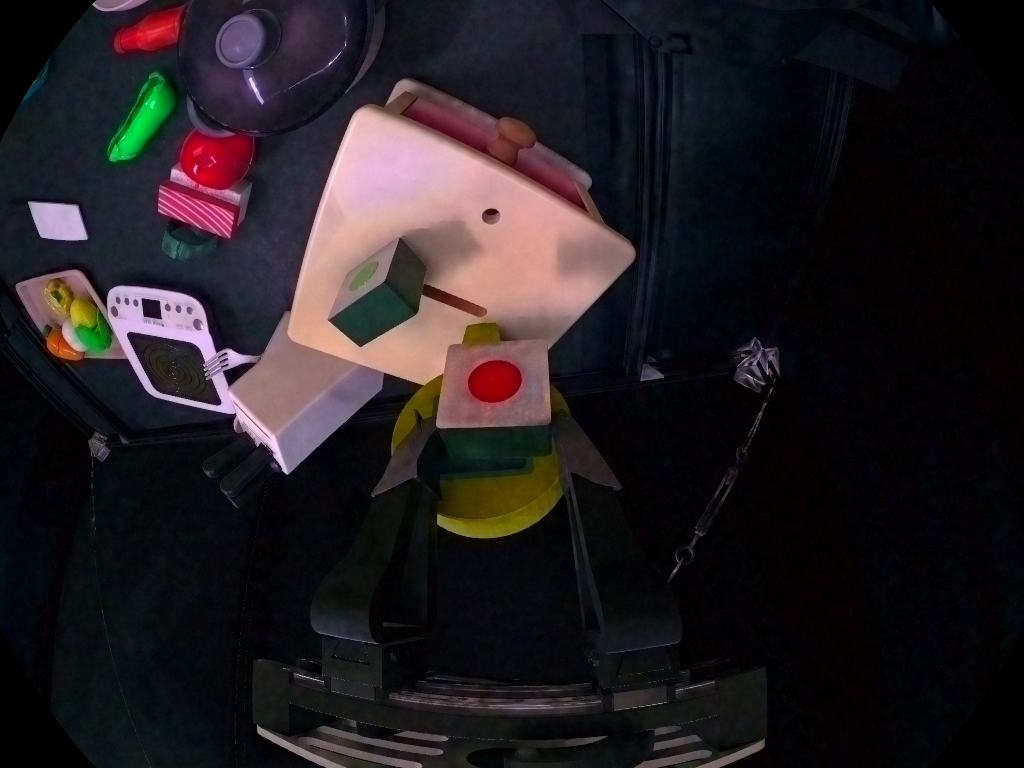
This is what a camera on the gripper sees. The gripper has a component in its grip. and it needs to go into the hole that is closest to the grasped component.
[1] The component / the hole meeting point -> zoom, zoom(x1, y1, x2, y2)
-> zoom(400, 300, 680, 580)
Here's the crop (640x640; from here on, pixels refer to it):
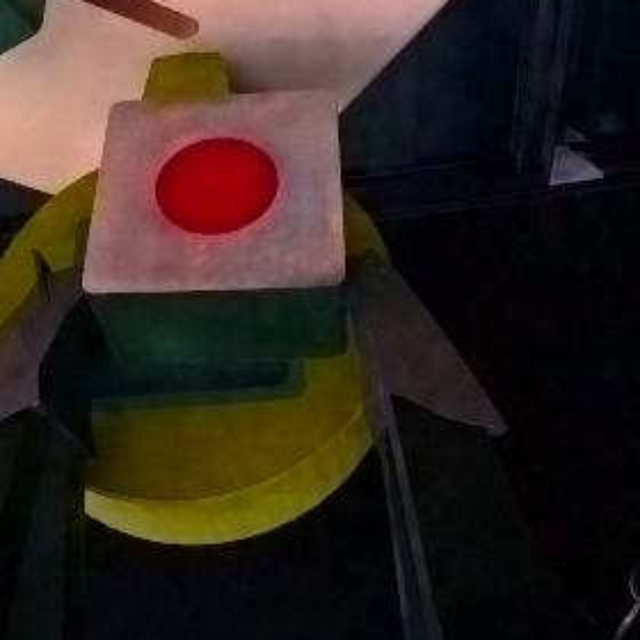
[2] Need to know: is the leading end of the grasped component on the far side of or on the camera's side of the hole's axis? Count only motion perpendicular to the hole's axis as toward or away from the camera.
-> camera's side
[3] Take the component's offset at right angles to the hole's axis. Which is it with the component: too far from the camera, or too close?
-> Too close to the camera, 9.6 mm.
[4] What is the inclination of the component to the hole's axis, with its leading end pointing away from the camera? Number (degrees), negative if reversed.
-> 0
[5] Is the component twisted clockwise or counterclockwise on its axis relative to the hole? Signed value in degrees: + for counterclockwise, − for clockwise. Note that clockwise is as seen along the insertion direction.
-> -3
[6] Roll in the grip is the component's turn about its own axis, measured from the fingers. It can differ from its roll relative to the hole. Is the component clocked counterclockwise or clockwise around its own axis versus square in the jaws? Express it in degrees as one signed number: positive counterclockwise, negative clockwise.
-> -2
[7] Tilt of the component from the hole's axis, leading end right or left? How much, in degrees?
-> 0°
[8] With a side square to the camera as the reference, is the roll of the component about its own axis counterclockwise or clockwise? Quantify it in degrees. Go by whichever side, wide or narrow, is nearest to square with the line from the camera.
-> clockwise, 11°
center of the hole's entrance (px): [181, 300]
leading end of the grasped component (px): [232, 263]
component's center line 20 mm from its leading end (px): [217, 189]
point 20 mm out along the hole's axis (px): [162, 240]
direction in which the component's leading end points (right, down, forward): [0.09, 0.62, 0.78]
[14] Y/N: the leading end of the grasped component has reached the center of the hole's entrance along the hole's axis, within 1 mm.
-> no
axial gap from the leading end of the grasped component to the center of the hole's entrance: 21.6 mm
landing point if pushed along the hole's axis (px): [246, 328]
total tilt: 1°
